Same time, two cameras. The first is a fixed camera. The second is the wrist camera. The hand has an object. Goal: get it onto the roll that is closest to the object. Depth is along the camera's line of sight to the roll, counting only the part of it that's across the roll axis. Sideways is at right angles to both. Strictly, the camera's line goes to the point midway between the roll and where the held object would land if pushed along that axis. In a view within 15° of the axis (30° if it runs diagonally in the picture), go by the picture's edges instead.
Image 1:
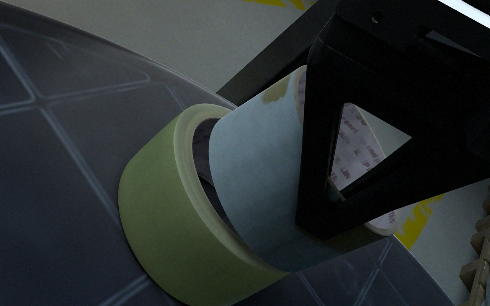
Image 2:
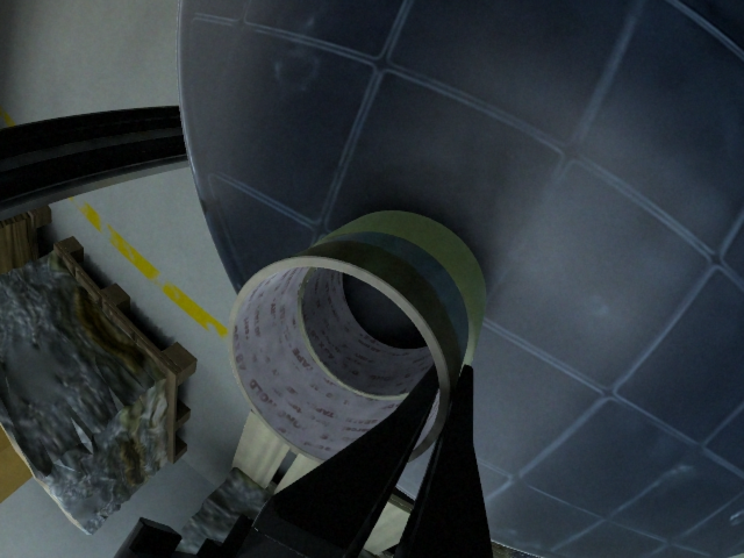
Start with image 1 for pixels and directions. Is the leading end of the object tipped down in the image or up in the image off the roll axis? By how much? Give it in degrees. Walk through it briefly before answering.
Leading end at (267, 189)
30 mm back along its center line: (317, 164)
If it were straight, that would be at (312, 158)
The difference has a component of 7.0 px down in the image
At about 2.14 px/mm, that's 7.0 / 2.14 = 3.3 mm
Its rear end leans asin(3.3 / 30) = 6° that way, so its leading end points up in the image
Answer: 6° up
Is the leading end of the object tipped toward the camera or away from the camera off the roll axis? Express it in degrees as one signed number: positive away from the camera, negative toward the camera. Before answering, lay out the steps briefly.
If it were straight, the object would be seen about 59° from end-on
It's seen about 61° from end-on
Its rear end leans 61 - 59 = 2° away from the camera, so its leading end points toward the camera
Answer: -2
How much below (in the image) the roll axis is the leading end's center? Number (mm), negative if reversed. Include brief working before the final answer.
Leading end at (267, 189), roll at (251, 181)
Gap along the axis ≈ 5.3 mm
Pushed straight on, it lands at (260, 194)
Its miss has a component of 16.1 px down in the image
Scale that way ≈ 1.98 px/mm
Offset = 16.1 / 1.98 = 8.1 mm
Answer: 8.1
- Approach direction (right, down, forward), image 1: [-0.68, 0.52, 0.51]
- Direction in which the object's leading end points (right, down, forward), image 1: [-0.75, 0.44, 0.50]
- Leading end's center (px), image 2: (373, 326)
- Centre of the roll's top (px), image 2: (371, 332)
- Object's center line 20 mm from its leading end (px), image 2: (356, 344)
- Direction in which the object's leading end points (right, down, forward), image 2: [0.35, -0.27, 0.90]
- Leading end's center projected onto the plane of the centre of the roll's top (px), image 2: (377, 320)
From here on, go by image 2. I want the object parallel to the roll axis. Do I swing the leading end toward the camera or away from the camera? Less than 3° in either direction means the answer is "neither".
Toward
